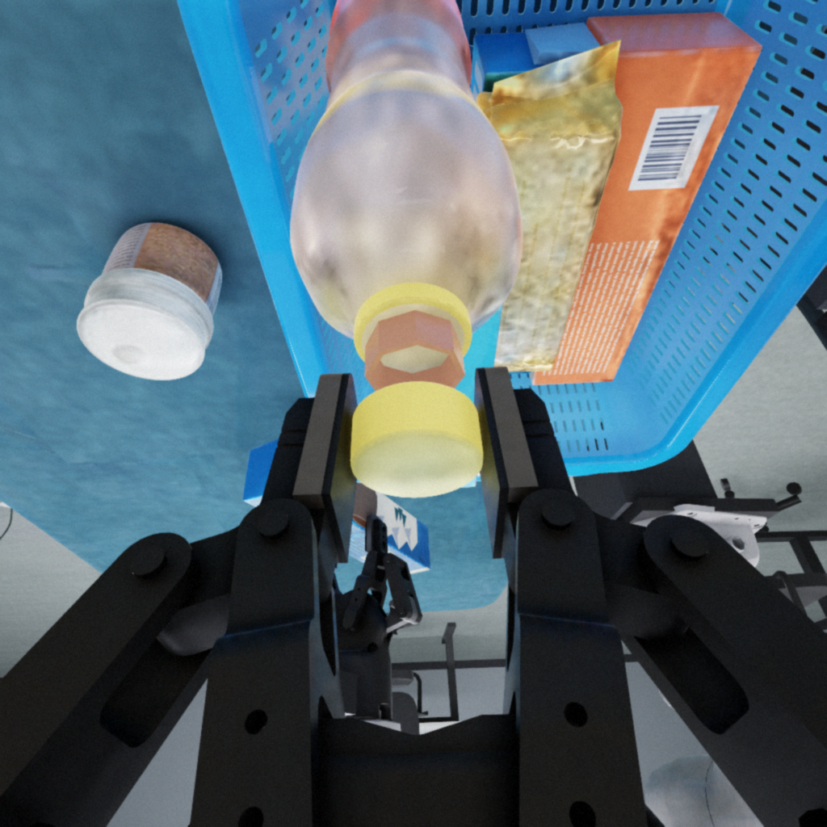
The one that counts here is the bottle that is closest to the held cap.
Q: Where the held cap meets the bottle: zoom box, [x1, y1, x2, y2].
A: [310, 290, 550, 530]
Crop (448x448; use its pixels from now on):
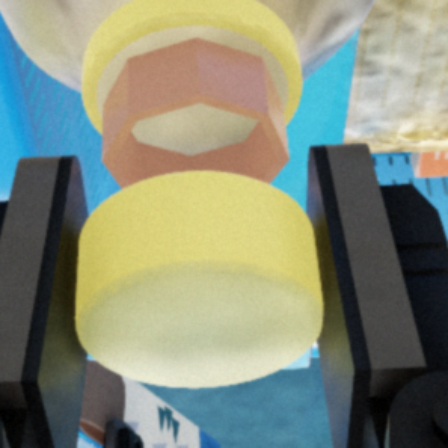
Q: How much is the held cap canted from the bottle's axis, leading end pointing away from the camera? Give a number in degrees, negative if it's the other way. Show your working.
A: Leading end at [196, 240]
10 mm back along its center line: [199, 308]
If it were straight, that would be at [199, 308]
The difference has a component of 0.3 px closer to the camera
At about 4.32 px/mm, that's 0.3 / 4.32 = 0.1 mm
Its back end leans asin(0.1 / 10) = 1° that way, so its leading end points farther from the camera
Final answer: 1
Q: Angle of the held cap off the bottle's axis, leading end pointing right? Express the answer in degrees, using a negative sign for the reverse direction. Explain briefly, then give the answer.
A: Leading end at [196, 240]
10 mm back along its center line: [199, 308]
If it were straight, that would be at [199, 308]
The difference has a component of 0.4 px left
At about 8.37 px/mm, that's 0.4 / 8.37 = 0.0 mm
Its back end leans asin(0.0 / 10) = 0° that way
Final answer: 0
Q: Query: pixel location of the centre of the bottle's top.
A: [195, 160]
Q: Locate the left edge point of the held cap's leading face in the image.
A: [79, 245]
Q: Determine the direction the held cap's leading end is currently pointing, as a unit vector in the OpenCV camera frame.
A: [-0.04, -0.81, 0.59]
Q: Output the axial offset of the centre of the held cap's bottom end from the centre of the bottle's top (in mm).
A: 10.0 mm
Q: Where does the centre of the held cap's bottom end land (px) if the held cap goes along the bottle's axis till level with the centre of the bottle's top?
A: [193, 178]
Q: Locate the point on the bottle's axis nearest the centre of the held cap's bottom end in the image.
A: [199, 223]
